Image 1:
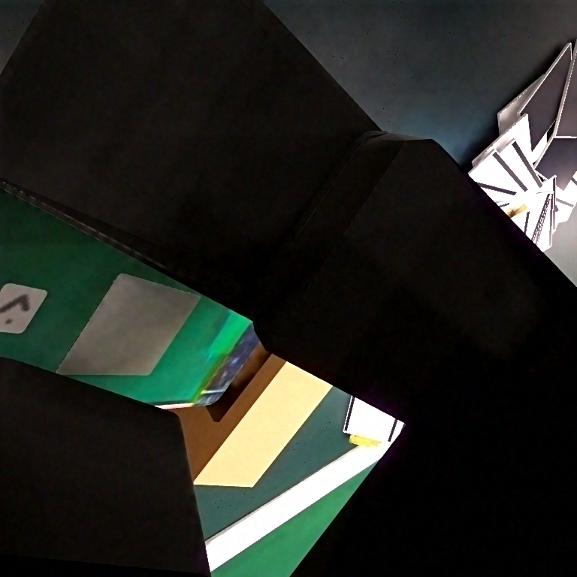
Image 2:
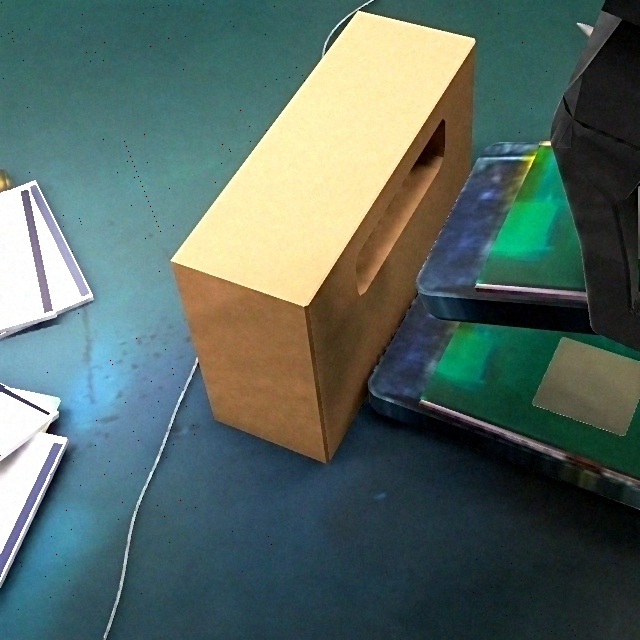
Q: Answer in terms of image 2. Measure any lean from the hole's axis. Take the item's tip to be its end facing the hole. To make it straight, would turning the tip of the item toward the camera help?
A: Yes

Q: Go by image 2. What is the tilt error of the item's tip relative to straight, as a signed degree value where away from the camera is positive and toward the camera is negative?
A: +12.6°

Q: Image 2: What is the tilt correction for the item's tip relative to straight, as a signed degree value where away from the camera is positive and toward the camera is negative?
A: -12.6°

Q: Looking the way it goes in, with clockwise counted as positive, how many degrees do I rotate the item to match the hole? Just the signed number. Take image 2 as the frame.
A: +1.6

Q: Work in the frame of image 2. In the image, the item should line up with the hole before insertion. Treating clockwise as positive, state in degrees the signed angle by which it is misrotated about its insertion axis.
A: -1.6°

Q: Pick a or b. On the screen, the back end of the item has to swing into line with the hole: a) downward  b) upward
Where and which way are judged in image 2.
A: a

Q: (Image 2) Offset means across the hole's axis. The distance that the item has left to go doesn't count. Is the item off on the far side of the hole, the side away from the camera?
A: No

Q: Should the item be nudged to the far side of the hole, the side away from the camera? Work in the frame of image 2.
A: Yes
